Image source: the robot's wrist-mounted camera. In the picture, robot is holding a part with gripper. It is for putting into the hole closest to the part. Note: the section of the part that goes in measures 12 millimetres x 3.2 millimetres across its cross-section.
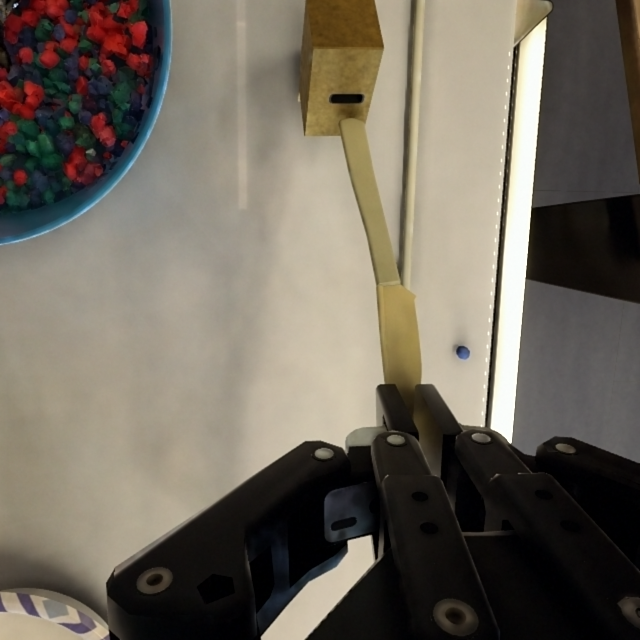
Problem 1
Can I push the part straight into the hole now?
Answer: No. Turn the part 6° counterclockwise, as seen from its tail end. Move the part 9.9 mm closer to the camera. Then guide it straight in.
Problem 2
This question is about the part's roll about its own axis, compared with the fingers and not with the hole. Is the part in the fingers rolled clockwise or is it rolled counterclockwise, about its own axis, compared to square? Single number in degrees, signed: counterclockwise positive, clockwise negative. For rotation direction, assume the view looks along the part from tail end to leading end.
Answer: -11
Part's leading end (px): (350, 119)
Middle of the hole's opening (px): (346, 98)
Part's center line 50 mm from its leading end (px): (366, 213)
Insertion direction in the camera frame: [-0.10, -0.92, 0.37]
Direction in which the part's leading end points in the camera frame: [-0.11, -0.92, 0.39]
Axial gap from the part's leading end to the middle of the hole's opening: 2.1 mm
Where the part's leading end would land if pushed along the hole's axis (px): (349, 115)
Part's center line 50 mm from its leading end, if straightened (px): (365, 214)
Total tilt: 1°
